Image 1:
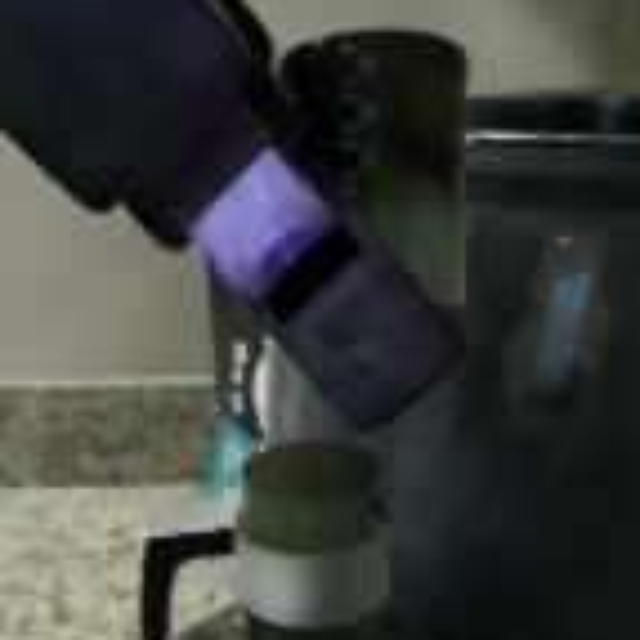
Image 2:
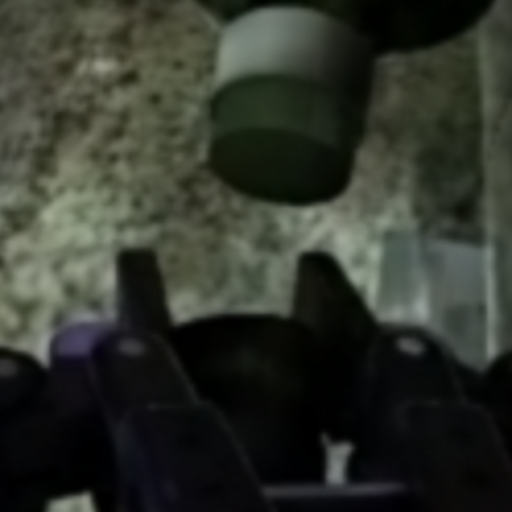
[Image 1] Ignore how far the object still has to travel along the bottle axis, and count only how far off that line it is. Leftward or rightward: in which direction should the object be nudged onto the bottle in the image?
Leftward
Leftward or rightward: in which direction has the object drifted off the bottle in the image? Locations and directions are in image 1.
Rightward
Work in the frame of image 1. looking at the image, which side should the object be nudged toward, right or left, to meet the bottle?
left
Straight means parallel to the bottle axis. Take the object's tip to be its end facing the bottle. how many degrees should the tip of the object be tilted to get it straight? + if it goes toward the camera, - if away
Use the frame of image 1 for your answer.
-14°
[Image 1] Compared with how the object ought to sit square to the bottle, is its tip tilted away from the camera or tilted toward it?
Toward it
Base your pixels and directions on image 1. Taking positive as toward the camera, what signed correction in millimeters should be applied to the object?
-2.5 mm
